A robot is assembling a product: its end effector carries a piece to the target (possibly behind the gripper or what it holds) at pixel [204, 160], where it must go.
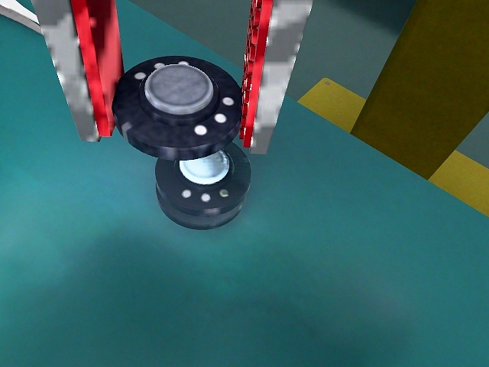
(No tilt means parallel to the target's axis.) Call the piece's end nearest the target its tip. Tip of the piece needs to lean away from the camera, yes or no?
No
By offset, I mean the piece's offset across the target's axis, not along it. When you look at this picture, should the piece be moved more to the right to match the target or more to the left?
right
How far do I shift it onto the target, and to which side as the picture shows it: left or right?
7.9 mm to the right
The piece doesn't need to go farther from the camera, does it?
Yes, it does.
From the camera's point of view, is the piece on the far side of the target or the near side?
The near side
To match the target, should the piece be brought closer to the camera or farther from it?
Farther
